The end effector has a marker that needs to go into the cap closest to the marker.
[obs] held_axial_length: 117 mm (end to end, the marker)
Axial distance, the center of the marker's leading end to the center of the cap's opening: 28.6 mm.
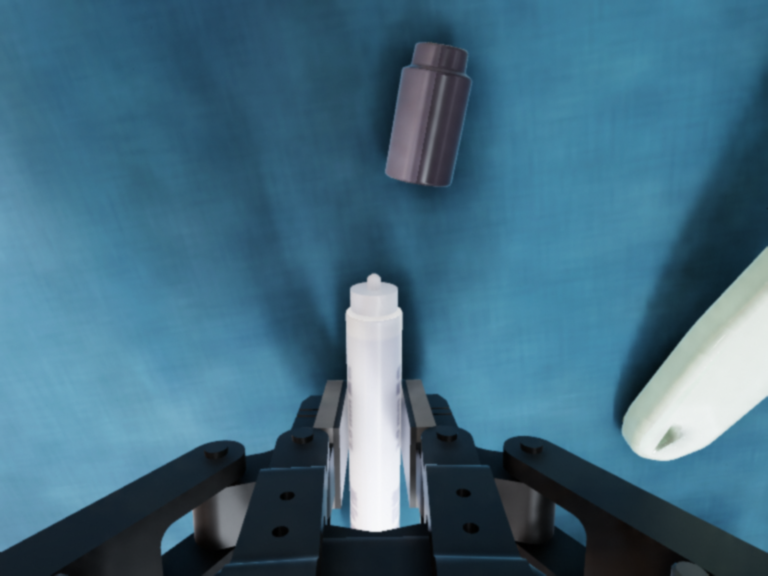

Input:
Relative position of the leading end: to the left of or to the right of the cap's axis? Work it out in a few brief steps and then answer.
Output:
Leading end at (373, 273), cap at (417, 179)
Gap along the axis ≈ 28.6 mm
Pushed straight in, it lands at (390, 174)
Its miss has a component of 28.0 px to the left
Scale that way ≈ 3.75 px/mm
Offset = 28.0 / 3.75 = 7.5 mm
So: Left
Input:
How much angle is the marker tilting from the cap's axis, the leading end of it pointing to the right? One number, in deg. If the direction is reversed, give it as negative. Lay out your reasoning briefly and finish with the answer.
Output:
Leading end at (373, 273)
50 mm back along its center line: (374, 423)
If it were straight, that would be at (350, 415)
The difference has a component of 25.0 px to the right
At about 3.08 px/mm, that's 25.0 / 3.08 = 8.1 mm
Its back end leans asin(8.1 / 50) = 9° that way, so its leading end points to the left
So: -9
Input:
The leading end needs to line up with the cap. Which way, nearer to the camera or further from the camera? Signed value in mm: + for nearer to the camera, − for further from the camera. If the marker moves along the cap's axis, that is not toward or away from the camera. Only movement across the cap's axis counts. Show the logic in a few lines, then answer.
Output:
Leading end at (373, 273), cap at (417, 179)
Gap along the axis ≈ 28.6 mm
Pushed straight in, it lands at (390, 174)
Its miss has a component of 0.0 px further from the camera
Scale that way ≈ 0.56 px/mm
Offset = 0.0 / 0.56 = 0.0 mm
So: 0.0
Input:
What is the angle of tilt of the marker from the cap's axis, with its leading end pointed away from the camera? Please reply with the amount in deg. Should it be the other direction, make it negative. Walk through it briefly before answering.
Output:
Leading end at (373, 273)
50 mm back along its center line: (374, 423)
If it were straight, that would be at (350, 415)
The difference has a component of 6.5 px nearer to the camera
At about 1.94 px/mm, that's 6.5 / 1.94 = 3.4 mm
Its back end leans asin(3.4 / 50) = 4° that way, so its leading end points further from the camera
So: +4
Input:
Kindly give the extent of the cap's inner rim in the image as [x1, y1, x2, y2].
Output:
[390, 173, 445, 186]
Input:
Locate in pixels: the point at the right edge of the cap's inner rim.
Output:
(446, 184)
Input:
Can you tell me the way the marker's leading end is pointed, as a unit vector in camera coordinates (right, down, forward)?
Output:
[0.00, -0.95, -0.30]
